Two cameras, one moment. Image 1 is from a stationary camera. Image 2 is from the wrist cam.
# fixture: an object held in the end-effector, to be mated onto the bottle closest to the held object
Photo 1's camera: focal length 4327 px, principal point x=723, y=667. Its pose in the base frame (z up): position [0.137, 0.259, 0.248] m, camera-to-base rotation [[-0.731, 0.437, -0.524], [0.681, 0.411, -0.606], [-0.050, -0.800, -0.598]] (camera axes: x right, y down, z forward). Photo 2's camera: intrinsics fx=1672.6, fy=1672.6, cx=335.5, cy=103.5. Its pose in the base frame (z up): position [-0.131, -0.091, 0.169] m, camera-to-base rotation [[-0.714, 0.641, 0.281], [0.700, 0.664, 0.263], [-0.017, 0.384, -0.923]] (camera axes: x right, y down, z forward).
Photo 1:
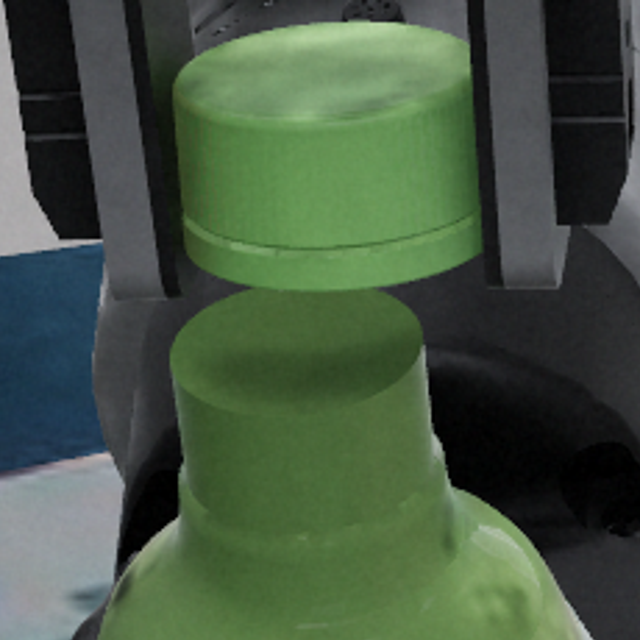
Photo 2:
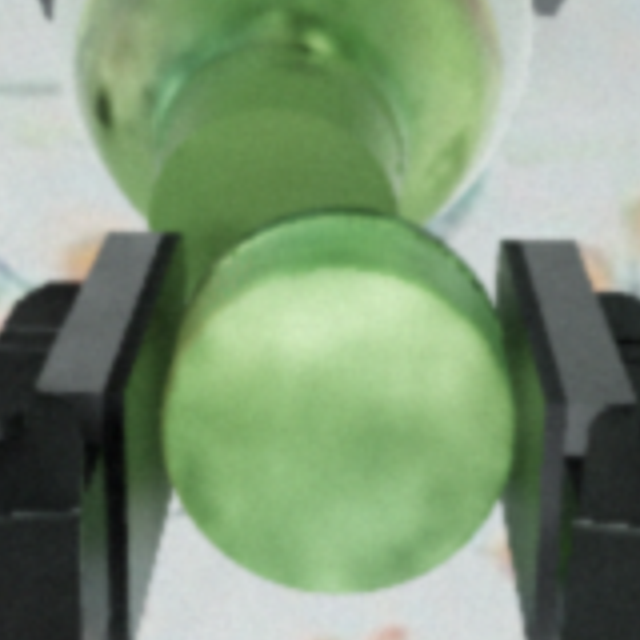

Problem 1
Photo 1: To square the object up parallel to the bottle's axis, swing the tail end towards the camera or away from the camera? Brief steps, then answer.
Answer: If it were straight, the object would be seen about 59° from end-on
It's seen about 70° from end-on
Its tail end leans 70 - 59 = 11° away from the camera, so its leading end points towards the camera
=> towards

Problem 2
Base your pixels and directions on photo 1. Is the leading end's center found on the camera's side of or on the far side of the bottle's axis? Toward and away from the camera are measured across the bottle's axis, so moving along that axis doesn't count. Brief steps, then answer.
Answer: Photo 1: leading end at x=343, y=234, bottle at x=296, y=345
Photo 2: leading end at x=340, y=363, bottle at x=273, y=225
Let g be the gap along the axis, d the offset away from photo 1's camera, and s the offset to the right in photo 1
s ≈ 5.9 mm
In photo 1 it looks 10.0 mm out along the axis: 0.85 g + 0.53 d = 10.0
In photo 2 it looks 12.0 mm out along the axis: 0.45 g - 0.86 d - 0.25 s = 12.0
Solving: g = 16.2 mm, d = -7.2 mm
=> camera's side

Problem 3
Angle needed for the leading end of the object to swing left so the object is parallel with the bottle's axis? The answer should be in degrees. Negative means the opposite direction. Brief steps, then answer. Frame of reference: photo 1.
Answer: Leading end at x=343, y=234
10 mm back along its center line: x=335, y=135
If it were straight, that would be at x=332, y=143
The difference has a component of 3.5 px right
At about 10.58 px/mm, that's 3.5 / 10.58 = 0.3 mm
Its tail end leans asin(0.3 / 10) = 2° that way, so its leading end points left
=> -2
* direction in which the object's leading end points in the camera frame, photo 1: [0.04, 0.89, 0.44]
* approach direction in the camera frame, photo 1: [0.05, 0.80, 0.60]
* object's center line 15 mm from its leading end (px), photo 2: x=338, y=428
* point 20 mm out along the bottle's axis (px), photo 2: x=261, y=326
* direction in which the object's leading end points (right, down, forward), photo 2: [0.01, -0.21, 0.98]
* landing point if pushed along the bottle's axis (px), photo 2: x=342, y=278
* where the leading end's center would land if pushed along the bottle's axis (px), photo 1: x=360, y=377
